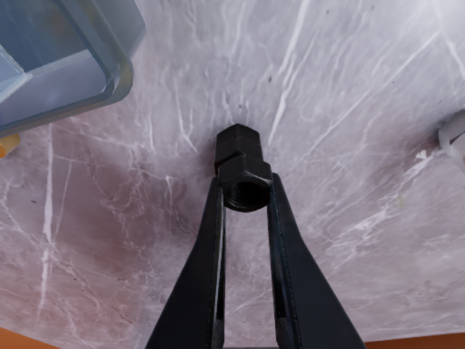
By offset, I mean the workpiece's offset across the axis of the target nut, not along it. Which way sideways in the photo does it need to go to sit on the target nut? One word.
left
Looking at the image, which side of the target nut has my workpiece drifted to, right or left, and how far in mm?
Right, 3 mm
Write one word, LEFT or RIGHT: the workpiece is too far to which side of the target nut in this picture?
RIGHT
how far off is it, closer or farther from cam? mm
closer, 2 mm
